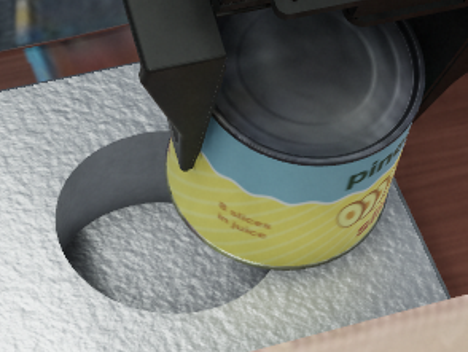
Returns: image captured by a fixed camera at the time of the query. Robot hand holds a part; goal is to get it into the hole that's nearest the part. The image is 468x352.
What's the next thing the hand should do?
Swing the part's back end 3° to the left and 6° further from the camera, pivoting on its bottom. Shift the part 28.5 mm to the left and 17.6 mm nearer to the camera. Then push it straight in.
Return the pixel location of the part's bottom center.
[276, 173]
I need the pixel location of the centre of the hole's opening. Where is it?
[169, 219]
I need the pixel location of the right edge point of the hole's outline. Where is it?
[284, 234]
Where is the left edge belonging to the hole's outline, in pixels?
[54, 205]
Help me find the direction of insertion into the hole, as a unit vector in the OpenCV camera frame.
[0.01, 0.56, 0.83]
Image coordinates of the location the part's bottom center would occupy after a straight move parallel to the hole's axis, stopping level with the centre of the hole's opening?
[274, 184]
